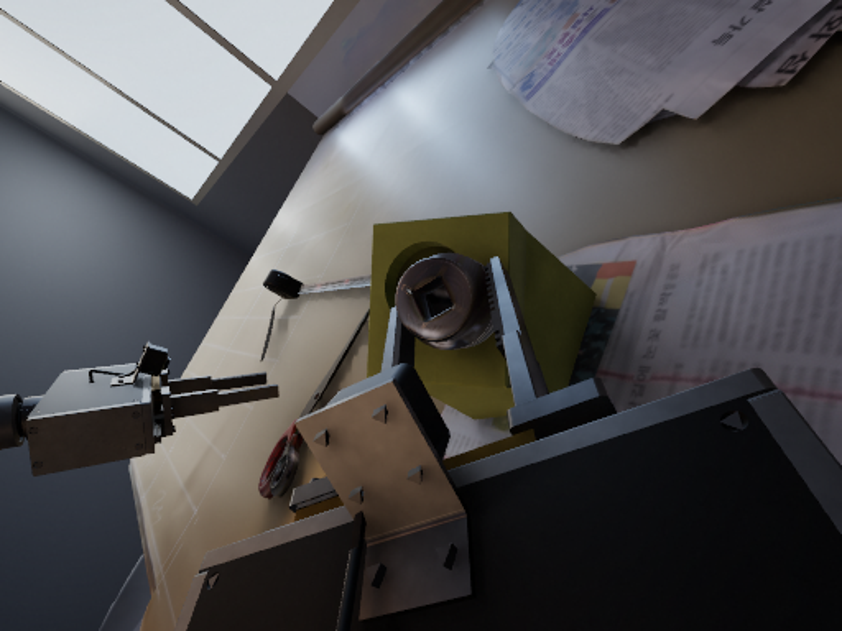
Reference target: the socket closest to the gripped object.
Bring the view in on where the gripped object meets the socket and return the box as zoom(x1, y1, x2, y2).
zoom(330, 140, 620, 430)
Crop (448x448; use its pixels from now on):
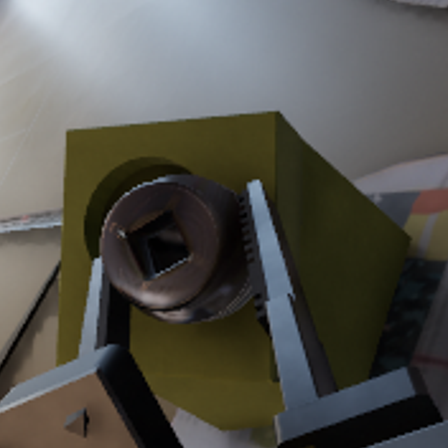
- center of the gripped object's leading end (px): (200, 252)
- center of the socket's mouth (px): (144, 224)
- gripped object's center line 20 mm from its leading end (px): (180, 249)
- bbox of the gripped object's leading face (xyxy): [137, 184, 269, 320]
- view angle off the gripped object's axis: 17°
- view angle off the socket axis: 25°
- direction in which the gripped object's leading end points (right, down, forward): [0.37, 0.02, 0.93]
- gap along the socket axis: 2.5 mm
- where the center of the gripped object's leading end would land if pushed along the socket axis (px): (203, 253)
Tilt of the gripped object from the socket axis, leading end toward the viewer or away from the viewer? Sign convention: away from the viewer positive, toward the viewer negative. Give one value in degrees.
3
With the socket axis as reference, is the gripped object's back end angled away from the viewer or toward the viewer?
toward
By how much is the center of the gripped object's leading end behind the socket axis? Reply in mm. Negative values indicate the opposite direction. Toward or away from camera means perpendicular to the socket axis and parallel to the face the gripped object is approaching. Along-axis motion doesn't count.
-22.6
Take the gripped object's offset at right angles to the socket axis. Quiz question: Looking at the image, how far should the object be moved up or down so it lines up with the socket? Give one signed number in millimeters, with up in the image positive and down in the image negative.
+2.9 mm
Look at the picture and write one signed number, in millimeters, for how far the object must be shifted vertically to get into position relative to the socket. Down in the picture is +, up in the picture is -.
-2.9 mm
